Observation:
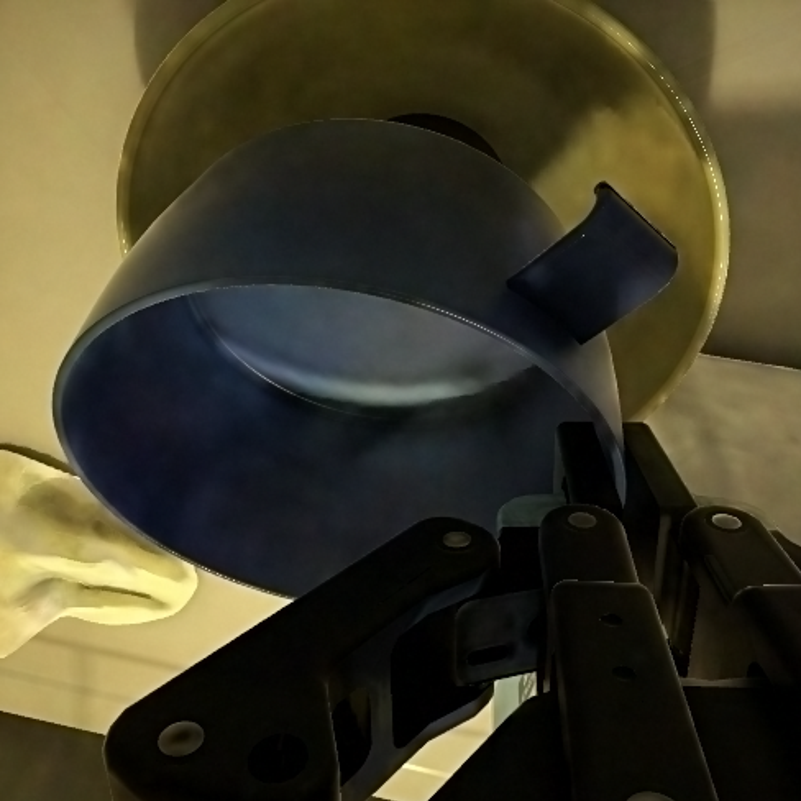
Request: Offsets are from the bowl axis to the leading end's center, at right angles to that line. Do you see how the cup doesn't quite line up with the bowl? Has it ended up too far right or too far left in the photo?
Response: It's ended up too far left.

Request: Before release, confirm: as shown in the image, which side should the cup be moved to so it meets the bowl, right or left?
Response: Right

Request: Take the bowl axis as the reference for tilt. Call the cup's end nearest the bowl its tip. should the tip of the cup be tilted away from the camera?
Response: yes

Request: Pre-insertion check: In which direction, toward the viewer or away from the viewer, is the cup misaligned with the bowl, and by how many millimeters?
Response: Toward the viewer, 0.9 mm

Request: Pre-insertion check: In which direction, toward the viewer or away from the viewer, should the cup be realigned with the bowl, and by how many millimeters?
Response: Away from the viewer, 0.9 mm

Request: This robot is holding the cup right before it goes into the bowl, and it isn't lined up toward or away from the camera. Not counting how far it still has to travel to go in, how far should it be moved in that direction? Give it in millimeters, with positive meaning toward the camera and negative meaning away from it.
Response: -0.9 mm
